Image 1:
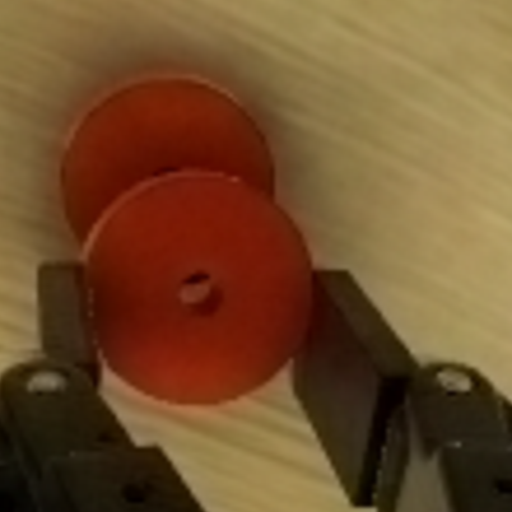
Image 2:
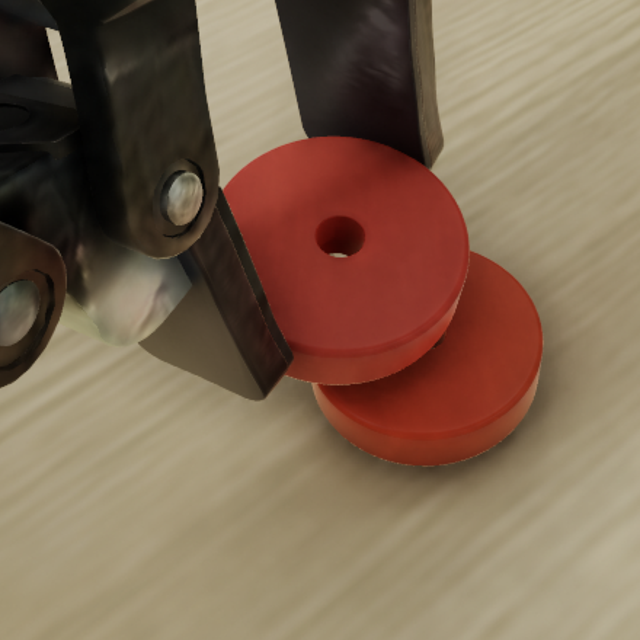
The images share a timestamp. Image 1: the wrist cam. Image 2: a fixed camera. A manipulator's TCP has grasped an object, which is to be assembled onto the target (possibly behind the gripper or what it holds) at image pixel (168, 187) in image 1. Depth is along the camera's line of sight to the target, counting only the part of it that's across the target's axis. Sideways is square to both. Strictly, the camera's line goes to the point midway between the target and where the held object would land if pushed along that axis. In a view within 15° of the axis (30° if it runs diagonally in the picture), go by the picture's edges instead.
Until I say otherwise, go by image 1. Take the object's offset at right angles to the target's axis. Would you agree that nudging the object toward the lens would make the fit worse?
No

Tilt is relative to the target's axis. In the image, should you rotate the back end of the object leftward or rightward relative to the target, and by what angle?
Leftward, 5.5°

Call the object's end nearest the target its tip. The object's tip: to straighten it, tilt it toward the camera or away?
Toward, by 8.5°.

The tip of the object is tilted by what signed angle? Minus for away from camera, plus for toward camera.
-8.5°

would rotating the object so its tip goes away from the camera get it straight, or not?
no
